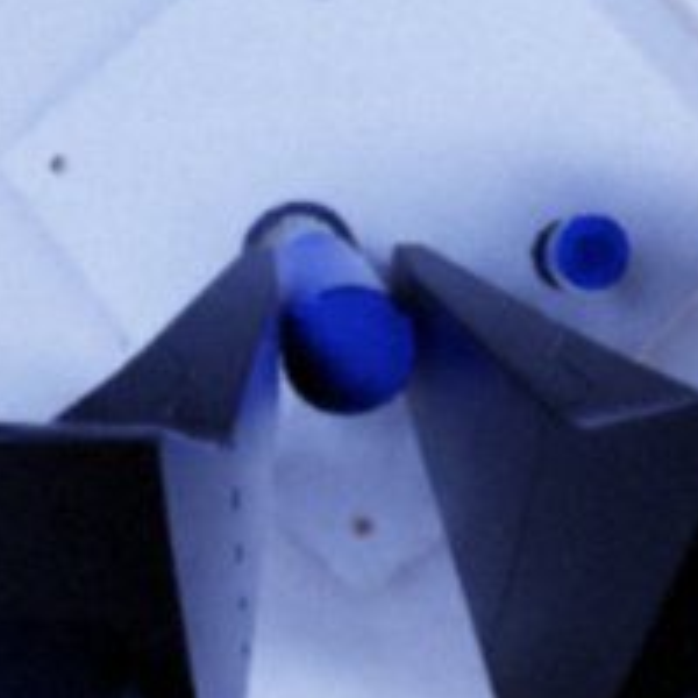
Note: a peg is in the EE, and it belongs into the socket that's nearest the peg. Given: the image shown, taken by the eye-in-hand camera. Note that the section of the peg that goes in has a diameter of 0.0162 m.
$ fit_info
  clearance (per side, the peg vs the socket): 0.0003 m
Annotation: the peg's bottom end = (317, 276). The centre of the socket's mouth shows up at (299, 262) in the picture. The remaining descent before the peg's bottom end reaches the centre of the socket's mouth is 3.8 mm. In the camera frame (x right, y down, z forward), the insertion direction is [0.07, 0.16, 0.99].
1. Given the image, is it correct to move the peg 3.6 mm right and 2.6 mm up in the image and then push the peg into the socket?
Not yet. That move goes the wrong way. Swing the peg's rear end 7° left and 10° up in the image, pivoting on its leading end. Move the peg 3.6 mm left and 2.6 mm up in the image. Then guide it straight in.
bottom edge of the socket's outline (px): (298, 309)
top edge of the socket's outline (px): (299, 215)
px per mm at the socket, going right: 5.5
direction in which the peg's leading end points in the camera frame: [-0.06, -0.02, 1.00]
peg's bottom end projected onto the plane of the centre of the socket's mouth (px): (318, 276)
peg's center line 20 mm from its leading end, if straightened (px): (310, 276)
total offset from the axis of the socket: 4.5 mm
